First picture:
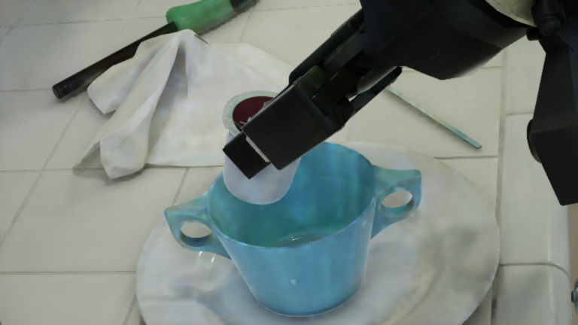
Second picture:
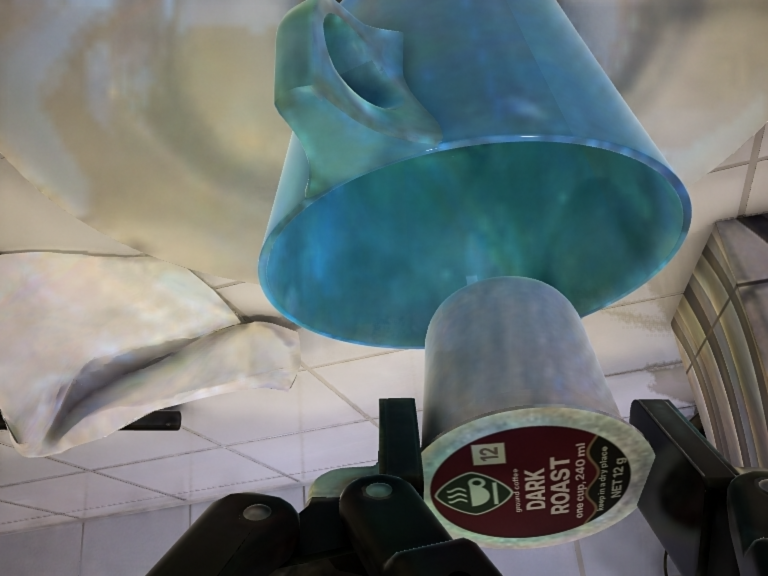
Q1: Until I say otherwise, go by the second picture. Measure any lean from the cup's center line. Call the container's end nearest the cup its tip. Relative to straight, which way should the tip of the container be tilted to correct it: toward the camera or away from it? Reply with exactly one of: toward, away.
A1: toward
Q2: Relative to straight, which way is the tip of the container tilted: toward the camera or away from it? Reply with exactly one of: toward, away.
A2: away
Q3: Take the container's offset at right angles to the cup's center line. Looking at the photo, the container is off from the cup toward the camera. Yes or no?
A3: No
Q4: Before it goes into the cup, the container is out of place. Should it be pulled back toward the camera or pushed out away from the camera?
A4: Pulled back
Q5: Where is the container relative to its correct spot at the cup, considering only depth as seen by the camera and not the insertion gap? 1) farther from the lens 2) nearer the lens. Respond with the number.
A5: 1
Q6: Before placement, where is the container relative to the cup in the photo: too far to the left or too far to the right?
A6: It's too far to the right.
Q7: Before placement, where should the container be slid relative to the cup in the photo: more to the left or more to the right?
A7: It should be slid more to the left.
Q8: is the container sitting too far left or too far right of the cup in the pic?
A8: too far right
